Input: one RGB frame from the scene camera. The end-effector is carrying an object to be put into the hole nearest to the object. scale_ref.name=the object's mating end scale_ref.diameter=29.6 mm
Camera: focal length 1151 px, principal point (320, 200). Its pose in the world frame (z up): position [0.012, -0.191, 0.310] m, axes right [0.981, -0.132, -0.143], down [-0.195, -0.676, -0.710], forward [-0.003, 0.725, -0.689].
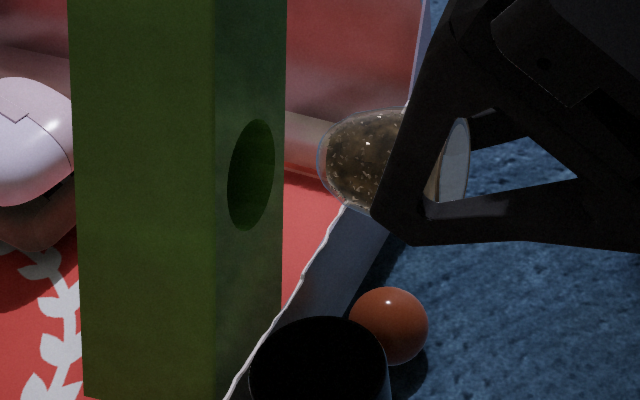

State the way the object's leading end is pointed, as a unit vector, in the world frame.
[-0.89, 0.46, -0.02]
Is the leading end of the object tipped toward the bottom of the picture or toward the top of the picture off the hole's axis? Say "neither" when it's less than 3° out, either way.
neither
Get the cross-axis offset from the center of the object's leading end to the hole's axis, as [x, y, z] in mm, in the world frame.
[0.0, 0.1, -11.2]
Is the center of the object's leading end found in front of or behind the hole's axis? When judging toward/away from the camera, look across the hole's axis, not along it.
In front
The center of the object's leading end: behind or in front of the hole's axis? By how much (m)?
In front, 0.008 m
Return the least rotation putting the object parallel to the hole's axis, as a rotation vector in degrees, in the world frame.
[0, 1, 0]
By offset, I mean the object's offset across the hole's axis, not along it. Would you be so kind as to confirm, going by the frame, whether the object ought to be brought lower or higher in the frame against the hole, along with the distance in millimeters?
Lower, 8 mm
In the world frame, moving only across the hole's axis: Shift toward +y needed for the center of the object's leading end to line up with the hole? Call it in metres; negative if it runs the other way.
0.000
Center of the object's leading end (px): (324, 155)
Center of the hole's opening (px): (252, 175)
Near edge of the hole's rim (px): (228, 172)
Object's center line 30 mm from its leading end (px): (437, 169)
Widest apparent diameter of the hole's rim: 113 px
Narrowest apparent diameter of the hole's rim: 45 px
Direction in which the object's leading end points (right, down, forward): [-0.93, -0.13, 0.35]
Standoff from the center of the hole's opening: 0.023 m
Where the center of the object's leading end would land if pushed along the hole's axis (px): (244, 144)
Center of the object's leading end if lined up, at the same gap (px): (330, 187)
